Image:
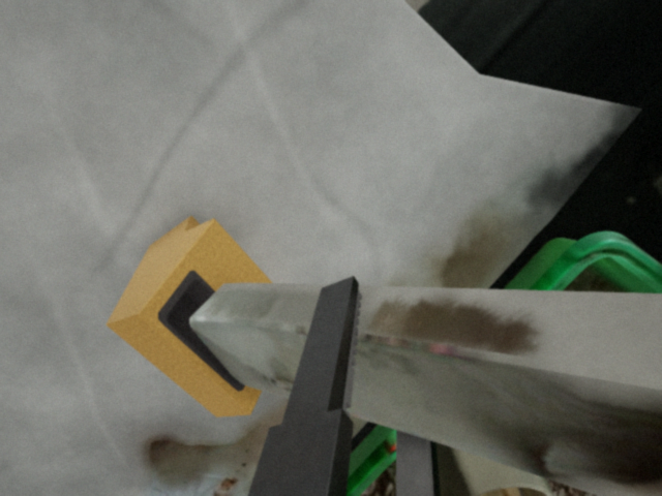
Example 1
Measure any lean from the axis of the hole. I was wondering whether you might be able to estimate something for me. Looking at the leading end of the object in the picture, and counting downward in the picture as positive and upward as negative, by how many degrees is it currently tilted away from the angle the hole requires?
-12°

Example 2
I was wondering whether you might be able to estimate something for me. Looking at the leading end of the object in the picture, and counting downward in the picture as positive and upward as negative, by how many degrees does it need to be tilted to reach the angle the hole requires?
+12°

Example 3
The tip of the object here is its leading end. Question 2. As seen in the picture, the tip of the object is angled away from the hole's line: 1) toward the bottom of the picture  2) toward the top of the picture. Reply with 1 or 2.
2

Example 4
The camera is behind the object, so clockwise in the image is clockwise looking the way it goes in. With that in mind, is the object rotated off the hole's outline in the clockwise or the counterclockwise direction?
It's rotated off in the clockwise direction.

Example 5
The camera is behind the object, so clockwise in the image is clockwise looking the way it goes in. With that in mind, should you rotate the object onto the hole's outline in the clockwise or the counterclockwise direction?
Rotate it in the counterclockwise direction.

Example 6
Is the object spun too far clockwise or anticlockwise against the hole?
clockwise

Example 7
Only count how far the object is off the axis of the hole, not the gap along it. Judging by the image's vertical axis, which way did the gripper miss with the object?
Down

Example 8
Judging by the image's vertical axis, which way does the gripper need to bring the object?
Up

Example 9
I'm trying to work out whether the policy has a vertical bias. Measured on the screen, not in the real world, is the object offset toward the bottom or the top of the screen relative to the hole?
Bottom

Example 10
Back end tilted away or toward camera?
toward
